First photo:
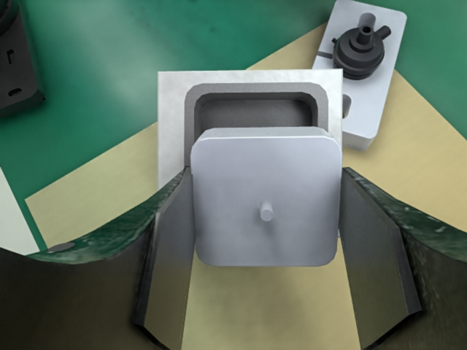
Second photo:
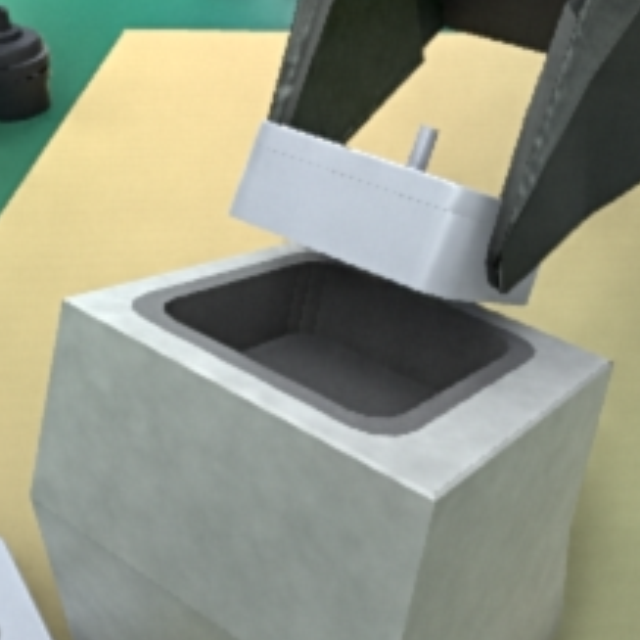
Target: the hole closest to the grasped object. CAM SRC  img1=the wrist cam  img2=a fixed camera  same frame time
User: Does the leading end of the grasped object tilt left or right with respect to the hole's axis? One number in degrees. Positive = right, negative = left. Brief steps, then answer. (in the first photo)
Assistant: Leading end at (263, 187)
30 mm back along its center line: (266, 214)
If it were straight, that would be at (264, 191)
The difference has a component of 2.3 px right
At about 2.88 px/mm, that's 2.3 / 2.88 = 0.8 mm
Its back end leans asin(0.8 / 30) = 2° that way, so its leading end points left
Answer: -2
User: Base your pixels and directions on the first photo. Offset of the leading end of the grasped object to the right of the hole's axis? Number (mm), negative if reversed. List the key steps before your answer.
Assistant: Leading end at (263, 187), hole at (254, 150)
Gap along the axis ≈ 9.6 mm
Pushed straight in, it lands at (263, 186)
Its miss has a component of 8.8 px right
Scale that way ≈ 2.2 px/mm
Offset = 8.8 / 2.2 = 4.0 mm
Answer: 4.0
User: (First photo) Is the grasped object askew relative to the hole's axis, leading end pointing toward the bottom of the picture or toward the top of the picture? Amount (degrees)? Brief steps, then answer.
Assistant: Leading end at (263, 187)
30 mm back along its center line: (266, 214)
If it were straight, that would be at (264, 191)
The difference has a component of 22.9 px toward the bottom of the picture
At about 2.86 px/mm, that's 22.9 / 2.86 = 8.0 mm
Its back end leans asin(8.0 / 30) = 15° that way, so its leading end points toward the top of the picture
Answer: 15° up
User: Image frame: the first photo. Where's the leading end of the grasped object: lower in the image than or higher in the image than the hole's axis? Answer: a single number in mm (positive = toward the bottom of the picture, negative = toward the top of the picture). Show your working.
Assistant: Leading end at (263, 187), hole at (254, 150)
Gap along the axis ≈ 9.6 mm
Pushed straight in, it lands at (263, 186)
Its miss has a component of 35.8 px toward the bottom of the picture
Scale that way ≈ 2.2 px/mm
Offset = 35.8 / 2.2 = 16.3 mm
Answer: 16.3
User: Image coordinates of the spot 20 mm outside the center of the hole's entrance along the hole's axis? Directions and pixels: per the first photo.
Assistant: (254, 148)
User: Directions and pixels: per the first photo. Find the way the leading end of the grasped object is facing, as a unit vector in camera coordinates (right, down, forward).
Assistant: [0.05, -0.28, 0.96]
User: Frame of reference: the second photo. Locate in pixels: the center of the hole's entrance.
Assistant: (345, 326)
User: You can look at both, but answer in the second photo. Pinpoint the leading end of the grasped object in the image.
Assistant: (384, 261)
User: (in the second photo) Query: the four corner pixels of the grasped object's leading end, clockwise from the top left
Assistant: (214, 210), (345, 234), (535, 307), (438, 298)
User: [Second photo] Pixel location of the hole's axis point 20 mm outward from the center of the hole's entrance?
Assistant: (365, 234)
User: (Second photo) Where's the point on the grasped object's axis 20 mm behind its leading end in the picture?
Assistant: (413, 174)
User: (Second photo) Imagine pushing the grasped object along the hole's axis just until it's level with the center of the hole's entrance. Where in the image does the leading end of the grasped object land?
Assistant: (375, 302)
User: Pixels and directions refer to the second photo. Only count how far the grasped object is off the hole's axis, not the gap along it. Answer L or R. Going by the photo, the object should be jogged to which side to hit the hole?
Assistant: L
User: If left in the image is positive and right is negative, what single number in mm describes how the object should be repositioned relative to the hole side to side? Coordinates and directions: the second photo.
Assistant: +5.0 mm
